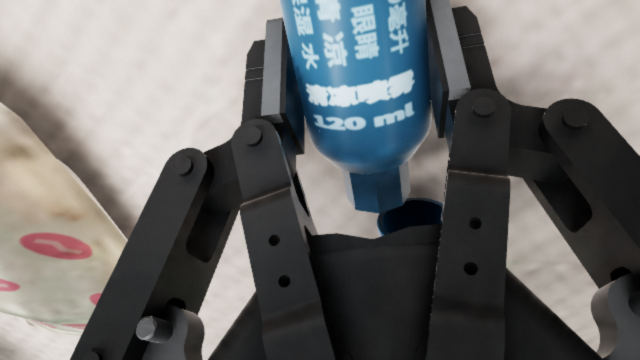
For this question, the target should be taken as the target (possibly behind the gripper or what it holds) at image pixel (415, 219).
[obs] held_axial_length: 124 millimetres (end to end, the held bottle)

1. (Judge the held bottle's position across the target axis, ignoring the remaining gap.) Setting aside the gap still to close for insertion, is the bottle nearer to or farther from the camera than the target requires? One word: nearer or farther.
farther

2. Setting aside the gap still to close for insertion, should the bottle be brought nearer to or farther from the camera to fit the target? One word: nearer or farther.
nearer

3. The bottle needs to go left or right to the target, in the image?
Right

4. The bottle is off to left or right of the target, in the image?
Left
